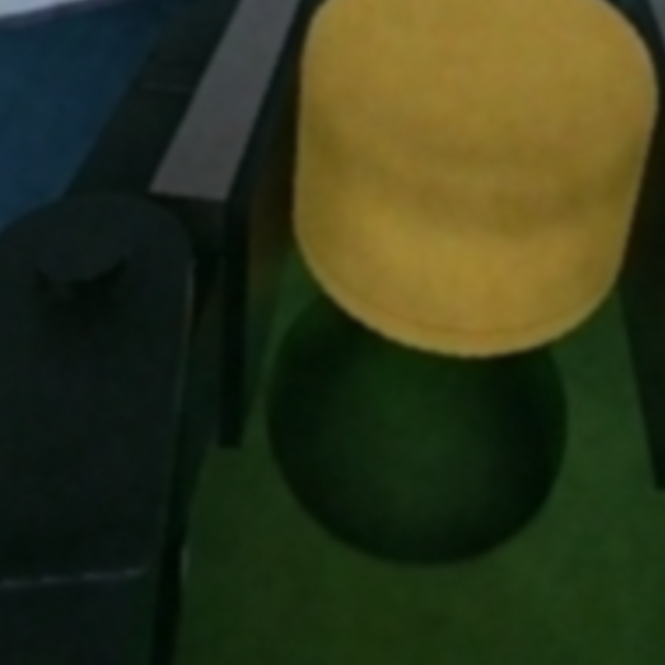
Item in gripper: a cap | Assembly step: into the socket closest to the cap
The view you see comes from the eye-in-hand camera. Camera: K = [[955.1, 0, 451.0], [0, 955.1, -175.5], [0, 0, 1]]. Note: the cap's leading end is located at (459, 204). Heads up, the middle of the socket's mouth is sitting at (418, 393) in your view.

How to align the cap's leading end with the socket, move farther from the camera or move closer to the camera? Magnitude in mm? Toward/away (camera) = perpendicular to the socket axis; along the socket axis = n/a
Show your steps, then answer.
Leading end at (459, 204), socket at (418, 393)
Gap along the axis ≈ 33.1 mm
Pushed straight in, it lands at (418, 424)
Its miss has a component of 30.2 px closer to the camera
Scale that way ≈ 8.92 px/mm
Offset = 30.2 / 8.92 = 3.4 mm
Answer: farther, 3.4 mm
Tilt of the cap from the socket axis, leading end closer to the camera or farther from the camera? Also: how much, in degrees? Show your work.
Leading end at (459, 204)
10 mm back along its center line: (471, 122)
If it were straight, that would be at (474, 123)
The difference has a component of 0.3 px farther from the camera
At about 7.96 px/mm, that's 0.3 / 7.96 = 0.0 mm
Its tail end leans asin(0.0 / 10) = 0° that way
Answer: 0°
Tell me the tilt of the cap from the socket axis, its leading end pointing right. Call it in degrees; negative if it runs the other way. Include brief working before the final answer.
Leading end at (459, 204)
10 mm back along its center line: (471, 122)
If it were straight, that would be at (474, 123)
The difference has a component of 3.3 px left
At about 11.3 px/mm, that's 3.3 / 11.3 = 0.3 mm
Its tail end leans asin(0.3 / 10) = 2° that way, so its leading end points right
Answer: +2
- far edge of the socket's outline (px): (442, 268)
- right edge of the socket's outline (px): (568, 428)
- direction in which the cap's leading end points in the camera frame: [-0.10, 0.90, 0.43]
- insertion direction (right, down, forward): [-0.13, 0.89, 0.43]
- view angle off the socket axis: 34°
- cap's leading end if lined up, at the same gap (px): (458, 176)
